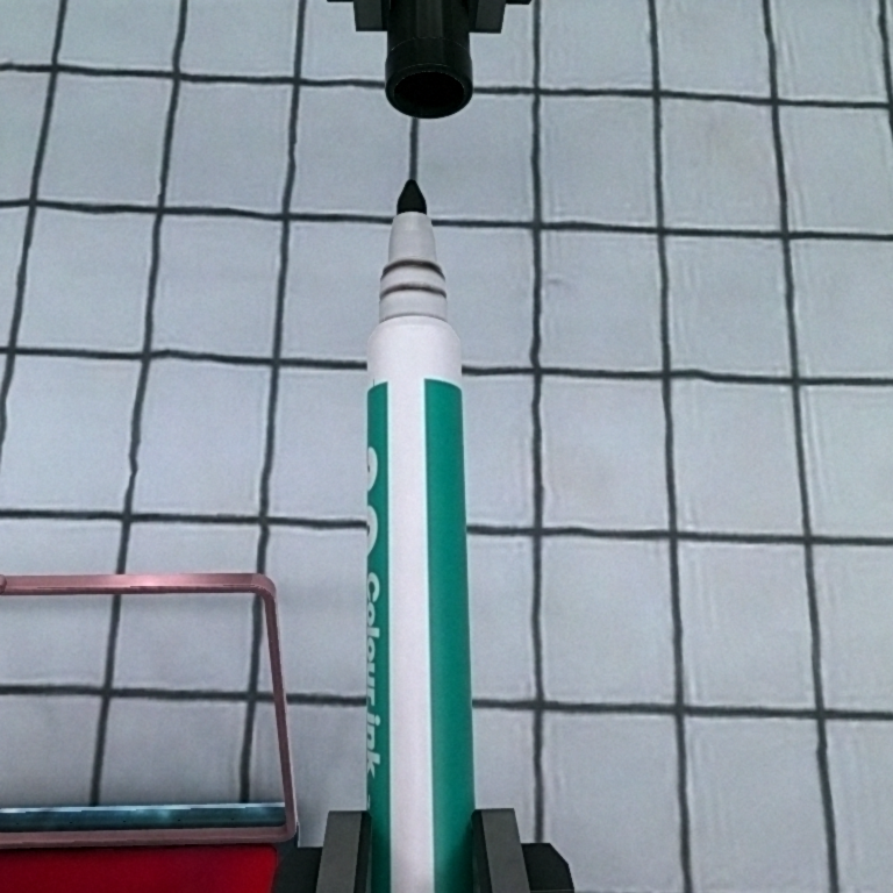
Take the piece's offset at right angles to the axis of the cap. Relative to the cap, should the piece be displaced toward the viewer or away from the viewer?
Toward the viewer
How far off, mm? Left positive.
3.5 mm
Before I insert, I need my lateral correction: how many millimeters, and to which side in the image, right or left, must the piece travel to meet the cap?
3.5 mm, right
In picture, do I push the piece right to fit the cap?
Yes
